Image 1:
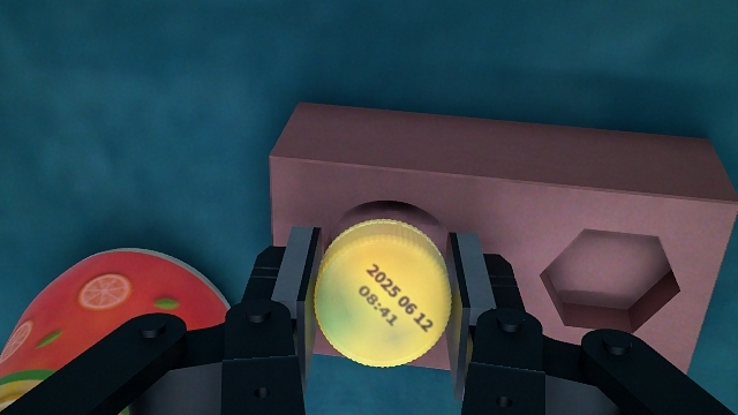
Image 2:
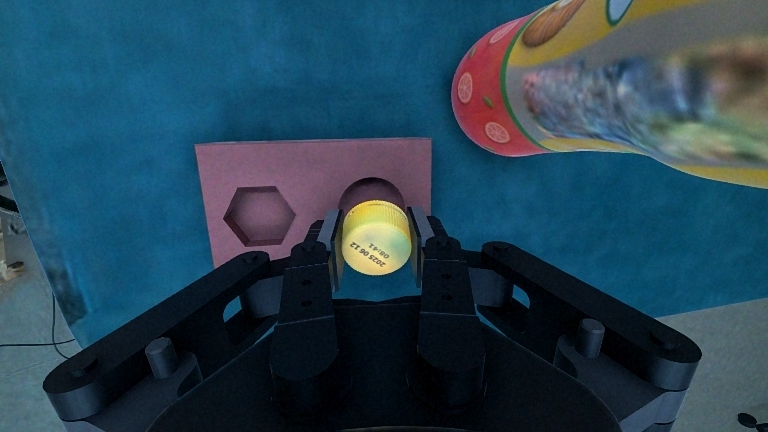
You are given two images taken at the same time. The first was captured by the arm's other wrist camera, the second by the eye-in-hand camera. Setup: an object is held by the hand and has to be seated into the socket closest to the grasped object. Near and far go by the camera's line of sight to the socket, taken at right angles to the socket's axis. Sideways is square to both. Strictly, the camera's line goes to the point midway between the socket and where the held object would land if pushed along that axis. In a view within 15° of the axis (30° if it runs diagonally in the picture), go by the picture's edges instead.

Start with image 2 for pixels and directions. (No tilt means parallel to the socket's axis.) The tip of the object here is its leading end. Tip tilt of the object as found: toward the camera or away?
As found, the tip is tilted 17.1° toward the camera.
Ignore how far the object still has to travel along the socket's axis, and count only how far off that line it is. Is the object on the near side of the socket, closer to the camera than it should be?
No
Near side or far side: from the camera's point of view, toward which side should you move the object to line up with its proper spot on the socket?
Near side
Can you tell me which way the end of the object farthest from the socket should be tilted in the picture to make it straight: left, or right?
Right
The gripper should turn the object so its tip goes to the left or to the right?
So the tip goes to the left.
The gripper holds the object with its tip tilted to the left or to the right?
The tip is tilted to the right.
